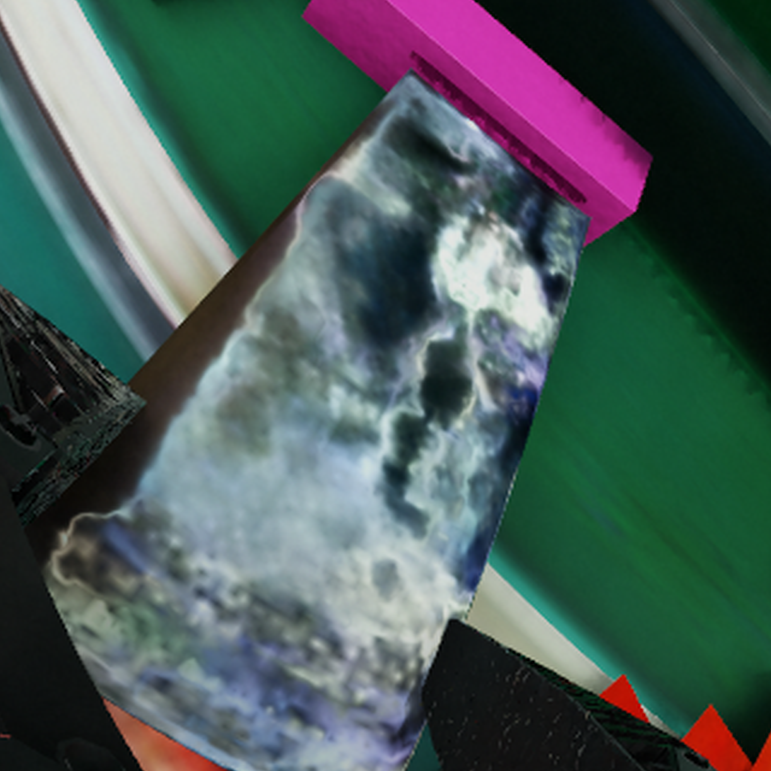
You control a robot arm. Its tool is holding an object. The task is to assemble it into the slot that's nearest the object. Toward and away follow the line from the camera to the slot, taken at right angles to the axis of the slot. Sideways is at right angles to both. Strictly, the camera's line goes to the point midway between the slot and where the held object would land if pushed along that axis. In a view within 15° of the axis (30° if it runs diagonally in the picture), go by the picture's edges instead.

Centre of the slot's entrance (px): (498, 130)

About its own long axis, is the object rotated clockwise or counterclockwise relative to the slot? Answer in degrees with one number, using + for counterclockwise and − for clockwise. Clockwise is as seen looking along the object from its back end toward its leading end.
0
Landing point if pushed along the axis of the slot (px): (509, 132)
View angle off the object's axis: 33°

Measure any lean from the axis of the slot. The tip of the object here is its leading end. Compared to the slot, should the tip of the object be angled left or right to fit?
Right.

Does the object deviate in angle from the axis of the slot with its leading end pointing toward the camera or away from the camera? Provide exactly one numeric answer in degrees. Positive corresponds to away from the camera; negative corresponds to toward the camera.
9
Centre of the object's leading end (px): (501, 146)
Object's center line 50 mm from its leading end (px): (455, 234)
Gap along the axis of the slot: 8.6 mm
